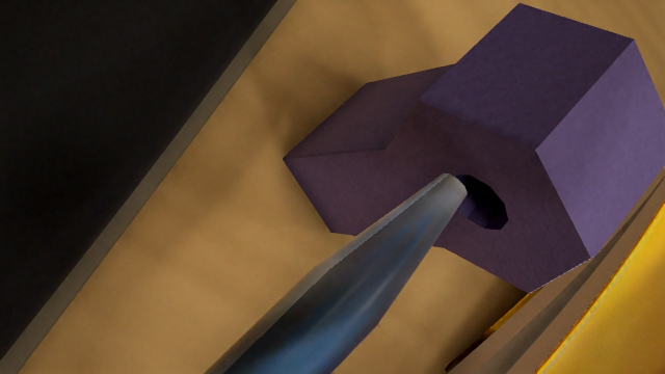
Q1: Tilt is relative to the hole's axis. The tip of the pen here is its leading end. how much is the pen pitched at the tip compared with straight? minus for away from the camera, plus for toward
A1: +8°

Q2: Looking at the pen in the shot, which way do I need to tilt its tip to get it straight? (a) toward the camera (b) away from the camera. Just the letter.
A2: b

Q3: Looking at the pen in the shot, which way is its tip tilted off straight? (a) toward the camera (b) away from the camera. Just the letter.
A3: a

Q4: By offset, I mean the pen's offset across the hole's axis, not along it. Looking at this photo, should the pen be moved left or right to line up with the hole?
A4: It should be moved right.

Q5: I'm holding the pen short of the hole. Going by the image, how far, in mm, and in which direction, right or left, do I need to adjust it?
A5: 4 mm, right

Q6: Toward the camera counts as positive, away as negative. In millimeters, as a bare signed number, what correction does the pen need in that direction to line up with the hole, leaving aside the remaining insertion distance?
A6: -6

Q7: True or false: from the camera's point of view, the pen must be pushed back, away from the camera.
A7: True
